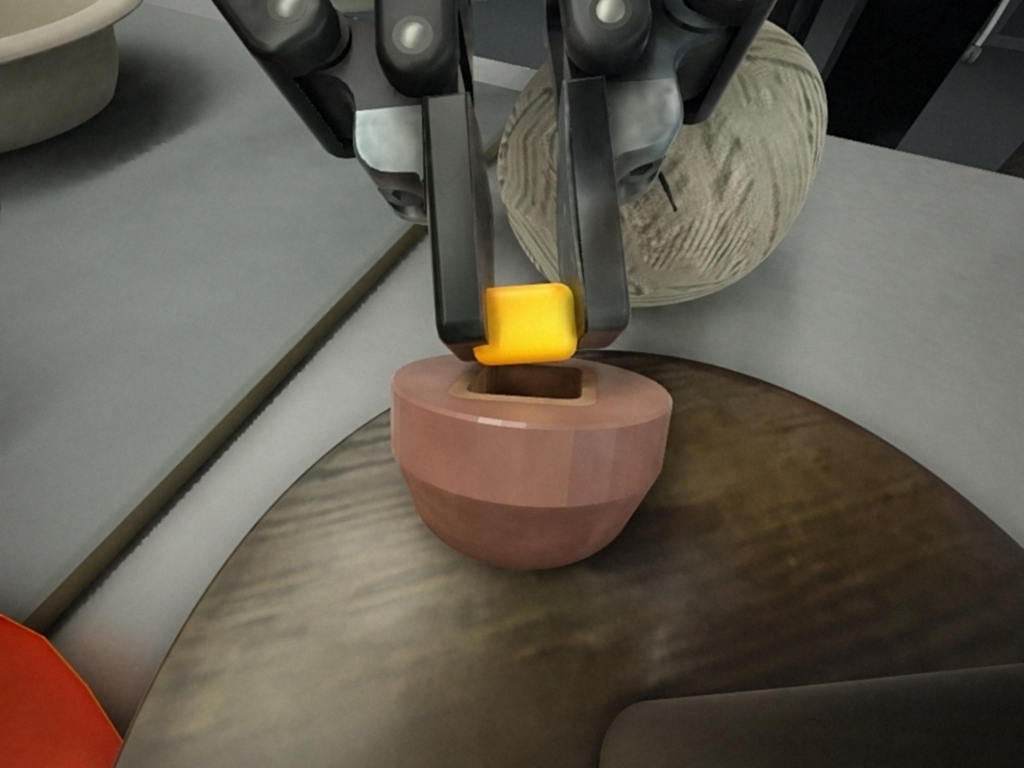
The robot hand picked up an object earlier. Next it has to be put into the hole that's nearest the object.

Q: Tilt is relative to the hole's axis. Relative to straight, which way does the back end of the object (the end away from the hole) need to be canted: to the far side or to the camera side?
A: Camera side
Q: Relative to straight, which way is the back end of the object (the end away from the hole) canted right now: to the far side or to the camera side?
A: Far side
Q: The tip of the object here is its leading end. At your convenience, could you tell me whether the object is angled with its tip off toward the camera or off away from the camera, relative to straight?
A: Toward
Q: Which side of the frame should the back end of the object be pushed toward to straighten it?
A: Right
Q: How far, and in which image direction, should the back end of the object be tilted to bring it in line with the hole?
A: 9° to the right
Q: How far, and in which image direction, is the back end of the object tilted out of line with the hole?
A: 9° to the left
